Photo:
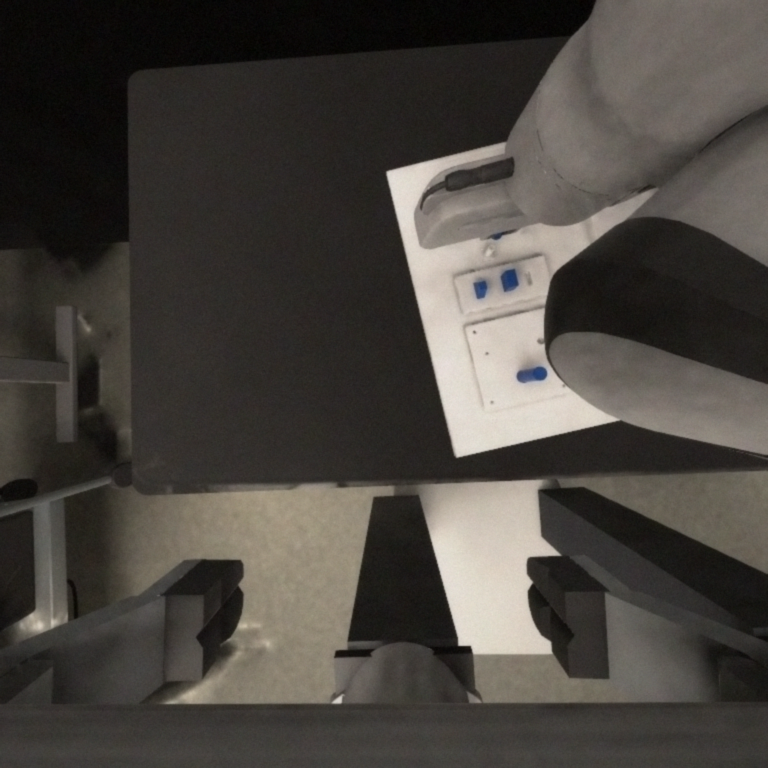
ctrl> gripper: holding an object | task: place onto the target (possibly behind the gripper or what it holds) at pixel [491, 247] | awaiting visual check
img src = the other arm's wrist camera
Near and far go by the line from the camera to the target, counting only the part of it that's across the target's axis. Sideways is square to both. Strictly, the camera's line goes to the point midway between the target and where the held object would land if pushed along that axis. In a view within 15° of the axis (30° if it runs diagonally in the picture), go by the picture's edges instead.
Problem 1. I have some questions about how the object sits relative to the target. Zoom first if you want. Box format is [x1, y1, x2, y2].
[450, 180, 550, 280]
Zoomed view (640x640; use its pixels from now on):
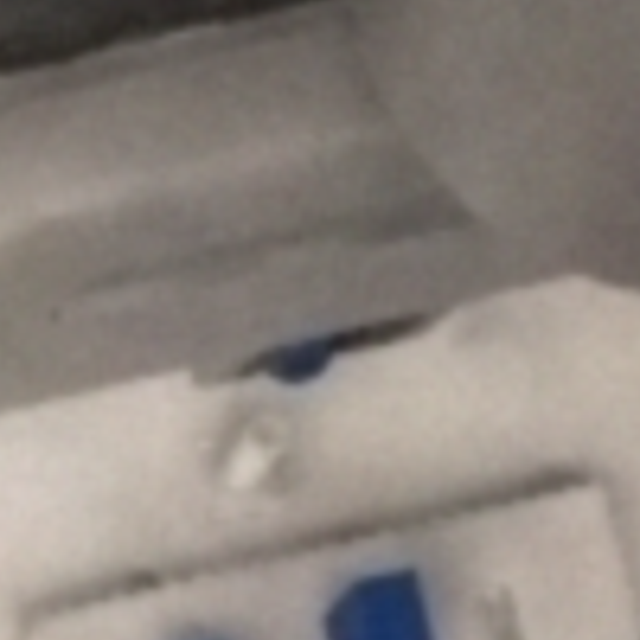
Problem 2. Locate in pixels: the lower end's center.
(292, 352)
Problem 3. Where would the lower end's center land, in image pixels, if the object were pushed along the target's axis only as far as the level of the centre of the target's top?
(251, 415)
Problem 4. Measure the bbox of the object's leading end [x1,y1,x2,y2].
[253, 318, 331, 385]
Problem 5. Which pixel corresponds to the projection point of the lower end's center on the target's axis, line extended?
(310, 371)
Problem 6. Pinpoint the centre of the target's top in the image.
(268, 433)
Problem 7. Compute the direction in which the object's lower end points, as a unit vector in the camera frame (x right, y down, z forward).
[0.06, 0.19, 0.98]
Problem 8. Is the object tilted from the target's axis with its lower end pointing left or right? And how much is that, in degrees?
Can't tell exactly from this view: probably between 10 degrees left and 24 degrees right. A closer look or another angle would help.
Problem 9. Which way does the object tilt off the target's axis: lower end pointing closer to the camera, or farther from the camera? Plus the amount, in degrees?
Unclear from this view: somewhere between 23 degrees closer and 11 degrees farther. I'd look again from closer, or from another side.
